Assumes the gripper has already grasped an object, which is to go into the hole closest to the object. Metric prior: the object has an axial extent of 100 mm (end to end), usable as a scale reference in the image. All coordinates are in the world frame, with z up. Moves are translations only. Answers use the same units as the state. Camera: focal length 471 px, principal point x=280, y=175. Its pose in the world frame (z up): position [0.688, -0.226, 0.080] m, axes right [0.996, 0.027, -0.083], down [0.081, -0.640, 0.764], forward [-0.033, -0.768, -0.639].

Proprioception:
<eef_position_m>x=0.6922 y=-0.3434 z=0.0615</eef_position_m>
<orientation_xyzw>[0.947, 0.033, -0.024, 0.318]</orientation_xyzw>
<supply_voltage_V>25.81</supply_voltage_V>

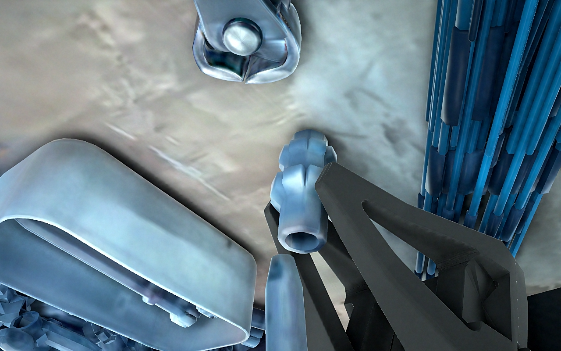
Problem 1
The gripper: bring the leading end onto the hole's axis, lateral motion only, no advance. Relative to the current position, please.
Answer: x=0.0054 y=-0.0044 z=0.0000
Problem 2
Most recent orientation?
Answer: [0.947, 0.033, -0.024, 0.318]
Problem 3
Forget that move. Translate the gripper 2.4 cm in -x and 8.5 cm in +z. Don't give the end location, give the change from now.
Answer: x=-0.0240 y=0.0000 z=0.0850
